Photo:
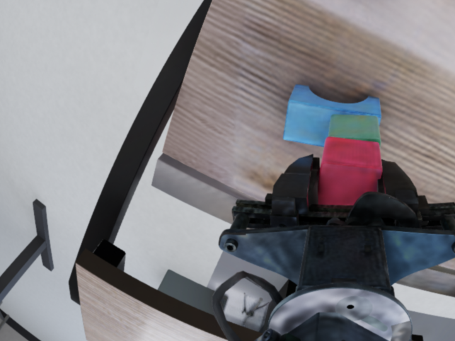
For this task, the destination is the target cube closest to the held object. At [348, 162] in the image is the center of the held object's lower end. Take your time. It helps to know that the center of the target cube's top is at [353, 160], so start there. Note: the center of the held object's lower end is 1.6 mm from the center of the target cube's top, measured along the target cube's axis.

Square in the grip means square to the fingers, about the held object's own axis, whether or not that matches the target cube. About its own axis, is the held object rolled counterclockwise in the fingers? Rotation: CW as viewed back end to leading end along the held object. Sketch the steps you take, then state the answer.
Across its leading end, its midline runs from [322, 158] to [374, 165]
Square in the fingers, that would run from [322, 161] to [375, 162]
So it's rolled about 8° clockwise
So: No

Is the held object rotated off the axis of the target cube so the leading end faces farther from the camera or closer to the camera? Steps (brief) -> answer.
If it were straight, the held object would be seen about 33° from end-on
It's seen about 30° from end-on
Its back end leans 33 - 30 = 3° closer to the camera, so its leading end points farther from the camera
So: Farther

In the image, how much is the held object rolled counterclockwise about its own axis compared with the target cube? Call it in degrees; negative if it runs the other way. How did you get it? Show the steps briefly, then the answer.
Across its leading end, its midline runs from [322, 158] to [374, 165]
Matched to the target cube, that would run from [322, 160] to [375, 162]
So it's rolled about 6° clockwise
So: -6
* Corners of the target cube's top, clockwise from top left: [327, 136], [381, 138], [377, 182], [327, 180]
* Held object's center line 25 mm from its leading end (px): [348, 186]
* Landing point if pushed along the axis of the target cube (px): [349, 160]
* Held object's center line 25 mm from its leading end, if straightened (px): [347, 188]
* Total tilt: 4°
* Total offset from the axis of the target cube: 2.5 mm
